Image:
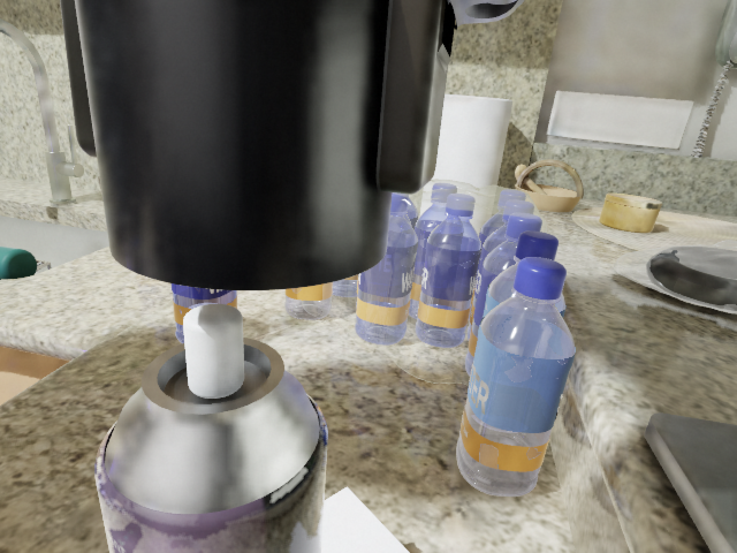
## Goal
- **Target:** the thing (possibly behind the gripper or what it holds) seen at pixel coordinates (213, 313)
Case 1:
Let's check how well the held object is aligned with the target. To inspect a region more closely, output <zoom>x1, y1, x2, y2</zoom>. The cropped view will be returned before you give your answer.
<zoom>70, 20, 460, 410</zoom>
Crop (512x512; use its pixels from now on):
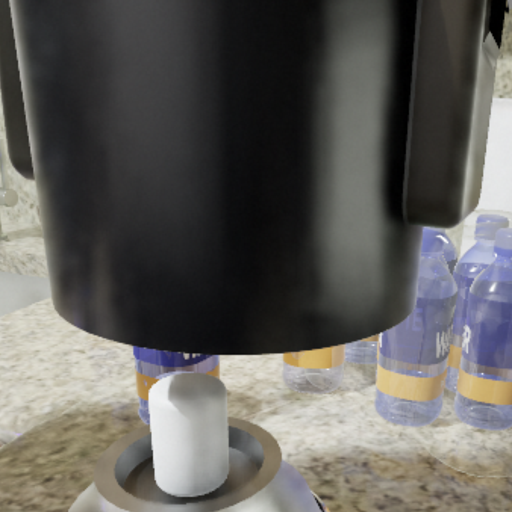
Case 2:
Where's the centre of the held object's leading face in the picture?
(247, 288)
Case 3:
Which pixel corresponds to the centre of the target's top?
(188, 385)
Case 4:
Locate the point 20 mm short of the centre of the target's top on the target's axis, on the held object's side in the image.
(181, 264)
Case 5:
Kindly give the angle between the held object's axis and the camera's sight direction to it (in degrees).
72
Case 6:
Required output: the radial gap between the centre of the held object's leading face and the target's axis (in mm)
10
